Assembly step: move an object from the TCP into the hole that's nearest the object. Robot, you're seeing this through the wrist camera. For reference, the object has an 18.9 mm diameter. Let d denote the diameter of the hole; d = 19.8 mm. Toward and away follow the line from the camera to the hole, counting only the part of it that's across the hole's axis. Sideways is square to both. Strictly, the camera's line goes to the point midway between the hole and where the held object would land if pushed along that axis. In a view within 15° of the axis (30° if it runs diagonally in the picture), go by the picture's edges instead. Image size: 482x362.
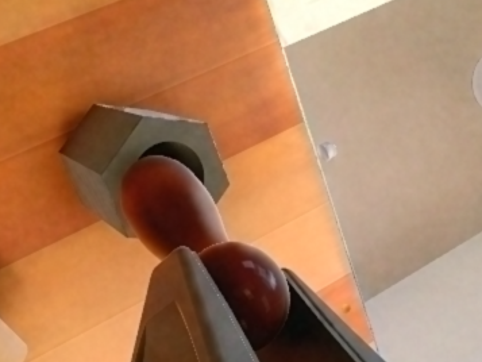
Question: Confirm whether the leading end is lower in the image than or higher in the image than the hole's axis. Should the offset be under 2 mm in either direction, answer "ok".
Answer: lower
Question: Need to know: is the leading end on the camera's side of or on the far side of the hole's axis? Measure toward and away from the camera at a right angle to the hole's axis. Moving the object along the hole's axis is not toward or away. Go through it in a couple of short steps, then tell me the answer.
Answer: Leading end at [153, 188], hole at [168, 180]
Gap along the axis ≈ 3.8 mm
Pushed straight in, it lands at [148, 185]
Its miss has a component of 16.1 px towards the camera
Scale that way ≈ 3.68 px/mm
Offset = 16.1 / 3.68 = 4.4 mm
Answer: camera's side
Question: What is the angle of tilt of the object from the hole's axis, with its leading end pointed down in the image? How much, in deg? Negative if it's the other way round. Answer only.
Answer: -9
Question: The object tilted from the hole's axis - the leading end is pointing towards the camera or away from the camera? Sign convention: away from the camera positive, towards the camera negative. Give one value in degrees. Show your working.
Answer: Leading end at [153, 188]
50 mm back along its center line: [211, 265]
If it were straight, that would be at [246, 233]
The difference has a component of 16.8 px towards the camera
At about 4.75 px/mm, that's 16.8 / 4.75 = 3.5 mm
Its rear end leans asin(3.5 / 50) = 4° that way, so its leading end points away from the camera
Answer: 4
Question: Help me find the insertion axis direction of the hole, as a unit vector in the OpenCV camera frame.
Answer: [-0.41, -0.13, 0.90]
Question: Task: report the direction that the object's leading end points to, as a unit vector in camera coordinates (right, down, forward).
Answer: [-0.28, -0.24, 0.93]
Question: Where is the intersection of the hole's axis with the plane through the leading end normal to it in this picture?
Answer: [174, 182]
